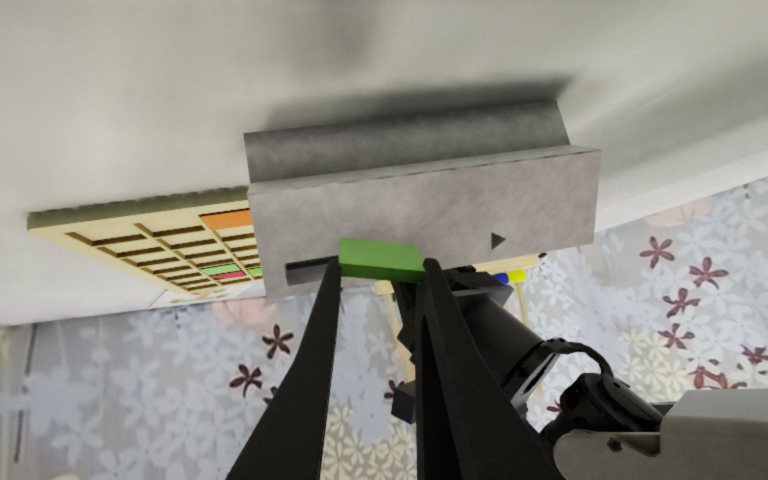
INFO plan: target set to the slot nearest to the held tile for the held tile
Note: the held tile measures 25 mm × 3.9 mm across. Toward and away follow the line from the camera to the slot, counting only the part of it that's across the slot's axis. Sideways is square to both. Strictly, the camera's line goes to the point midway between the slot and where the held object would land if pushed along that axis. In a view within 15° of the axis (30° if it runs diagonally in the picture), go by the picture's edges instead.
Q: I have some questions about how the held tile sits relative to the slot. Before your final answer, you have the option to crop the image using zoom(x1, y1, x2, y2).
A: zoom(230, 150, 550, 470)
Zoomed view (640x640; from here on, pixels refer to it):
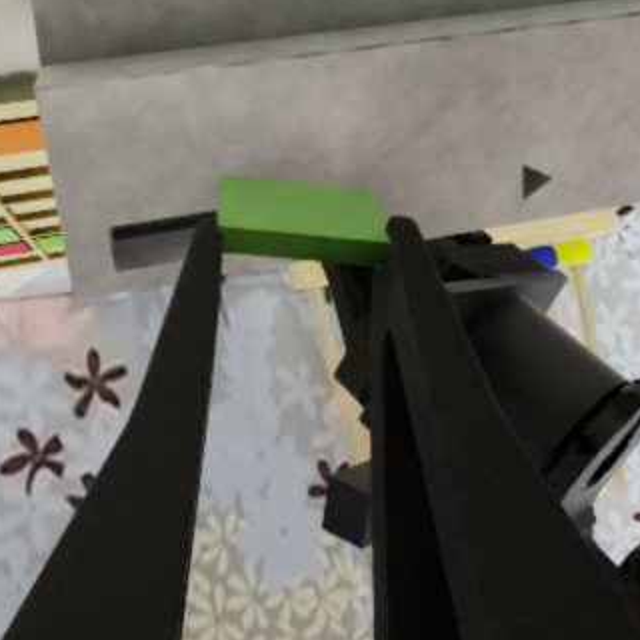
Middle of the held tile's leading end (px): (295, 192)
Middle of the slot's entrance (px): (196, 236)
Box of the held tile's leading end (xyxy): [217, 173, 371, 211]
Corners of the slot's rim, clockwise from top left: (107, 227), (275, 200), (280, 244), (115, 272)
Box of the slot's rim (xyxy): [107, 200, 280, 272]
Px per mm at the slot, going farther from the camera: 5.2
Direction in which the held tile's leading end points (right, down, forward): [-0.08, -0.29, 0.95]
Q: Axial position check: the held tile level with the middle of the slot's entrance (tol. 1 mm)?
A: No
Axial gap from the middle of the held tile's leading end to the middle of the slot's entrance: 1.1 cm
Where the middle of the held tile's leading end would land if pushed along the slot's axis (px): (281, 172)
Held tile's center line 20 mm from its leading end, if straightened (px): (325, 237)
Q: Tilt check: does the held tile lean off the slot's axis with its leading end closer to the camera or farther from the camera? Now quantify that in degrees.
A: Farther, 5°
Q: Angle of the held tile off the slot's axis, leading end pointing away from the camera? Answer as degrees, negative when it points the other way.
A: 5
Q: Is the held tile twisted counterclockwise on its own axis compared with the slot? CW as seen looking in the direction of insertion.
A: No
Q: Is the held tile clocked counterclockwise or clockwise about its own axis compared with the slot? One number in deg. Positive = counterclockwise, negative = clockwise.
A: -12
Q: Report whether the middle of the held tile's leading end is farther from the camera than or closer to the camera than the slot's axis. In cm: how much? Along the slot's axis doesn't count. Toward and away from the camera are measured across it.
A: Closer, 0.4 cm
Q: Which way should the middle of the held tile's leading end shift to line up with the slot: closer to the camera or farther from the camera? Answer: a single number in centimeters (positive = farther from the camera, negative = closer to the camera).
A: 0.4
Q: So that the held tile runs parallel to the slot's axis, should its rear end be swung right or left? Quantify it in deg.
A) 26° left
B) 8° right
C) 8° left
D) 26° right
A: B
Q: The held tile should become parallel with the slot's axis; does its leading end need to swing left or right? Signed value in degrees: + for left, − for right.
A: 8
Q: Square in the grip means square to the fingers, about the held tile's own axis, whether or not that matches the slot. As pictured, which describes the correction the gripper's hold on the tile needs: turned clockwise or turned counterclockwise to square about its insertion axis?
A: It needs to be turned counterclockwise.
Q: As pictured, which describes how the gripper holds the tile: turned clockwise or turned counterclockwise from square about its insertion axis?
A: It's held turned clockwise from square.
